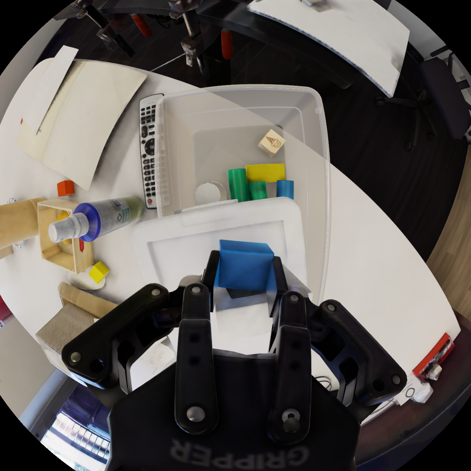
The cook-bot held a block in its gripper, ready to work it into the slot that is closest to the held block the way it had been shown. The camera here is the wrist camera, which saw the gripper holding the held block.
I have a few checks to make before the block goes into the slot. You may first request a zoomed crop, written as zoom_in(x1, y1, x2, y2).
zoom_in(170, 190, 320, 340)
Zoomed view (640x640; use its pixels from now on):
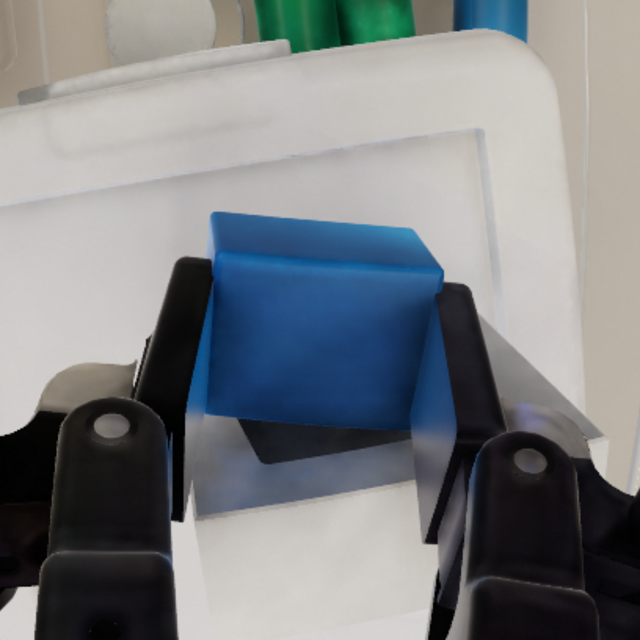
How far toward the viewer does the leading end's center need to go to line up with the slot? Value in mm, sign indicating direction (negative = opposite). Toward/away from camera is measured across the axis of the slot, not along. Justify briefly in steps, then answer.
Leading end at (300, 398), slot at (350, 421)
Gap along the axis ≈ 4.9 mm
Pushed straight in, it lands at (302, 423)
Its miss has a component of 1.8 px away from the viewer
Scale that way ≈ 2.89 px/mm
Offset = 1.8 / 2.89 = 0.6 mm
=> 0.6
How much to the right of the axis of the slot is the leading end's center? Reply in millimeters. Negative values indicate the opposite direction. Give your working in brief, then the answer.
Leading end at (300, 398), slot at (350, 421)
Gap along the axis ≈ 4.9 mm
Pushed straight in, it lands at (302, 423)
Its miss has a component of 47.4 px to the left
Scale that way ≈ 5.83 px/mm
Offset = 47.4 / 5.83 = 8.1 mm
=> -8.1
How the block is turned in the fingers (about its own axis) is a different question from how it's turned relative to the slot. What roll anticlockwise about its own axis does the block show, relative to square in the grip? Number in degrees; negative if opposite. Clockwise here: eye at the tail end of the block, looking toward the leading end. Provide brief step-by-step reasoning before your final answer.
Across its leading end, its midline runs from (192, 388) to (406, 406)
Square in the fingers, that would run from (193, 386) to (407, 408)
So it's rolled about 2° anticlockwise
=> 2
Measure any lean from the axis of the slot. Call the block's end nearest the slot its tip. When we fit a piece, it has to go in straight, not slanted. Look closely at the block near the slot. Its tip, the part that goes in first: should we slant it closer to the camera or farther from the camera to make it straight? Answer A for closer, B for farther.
A
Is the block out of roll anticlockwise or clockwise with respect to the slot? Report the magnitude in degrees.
clockwise, 9°
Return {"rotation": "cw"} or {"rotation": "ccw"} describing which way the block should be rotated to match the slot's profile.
{"rotation": "ccw"}
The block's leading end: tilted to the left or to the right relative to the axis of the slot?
left
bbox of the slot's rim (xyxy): [235, 384, 469, 463]
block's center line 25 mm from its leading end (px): (319, 266)
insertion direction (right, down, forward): [0.08, 0.97, 0.25]
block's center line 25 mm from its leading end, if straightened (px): (289, 260)
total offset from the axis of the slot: 8.1 mm
